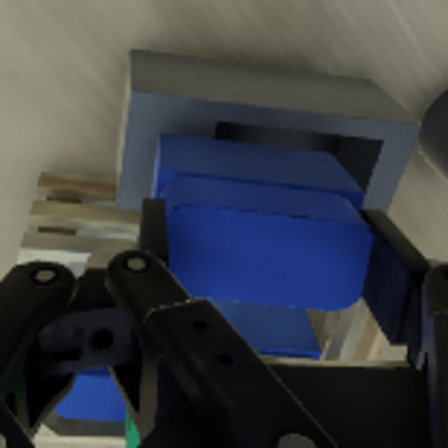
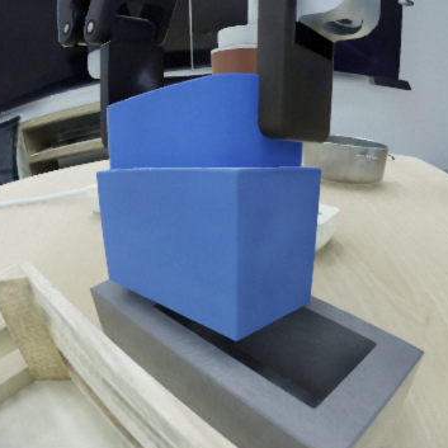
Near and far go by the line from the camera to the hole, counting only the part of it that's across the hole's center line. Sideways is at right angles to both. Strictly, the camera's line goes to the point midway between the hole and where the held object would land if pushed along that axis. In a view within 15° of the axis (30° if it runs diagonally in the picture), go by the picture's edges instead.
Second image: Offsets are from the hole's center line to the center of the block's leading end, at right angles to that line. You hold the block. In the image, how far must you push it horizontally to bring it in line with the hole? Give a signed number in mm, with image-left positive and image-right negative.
-17.2 mm
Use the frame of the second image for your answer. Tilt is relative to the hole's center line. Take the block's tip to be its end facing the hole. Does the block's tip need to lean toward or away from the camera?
It needs to lean away from the camera.
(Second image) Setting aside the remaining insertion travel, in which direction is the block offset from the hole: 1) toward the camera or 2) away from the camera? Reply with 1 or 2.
2
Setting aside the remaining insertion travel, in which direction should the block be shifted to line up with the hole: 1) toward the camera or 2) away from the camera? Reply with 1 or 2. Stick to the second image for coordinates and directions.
1
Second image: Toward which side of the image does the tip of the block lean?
Left
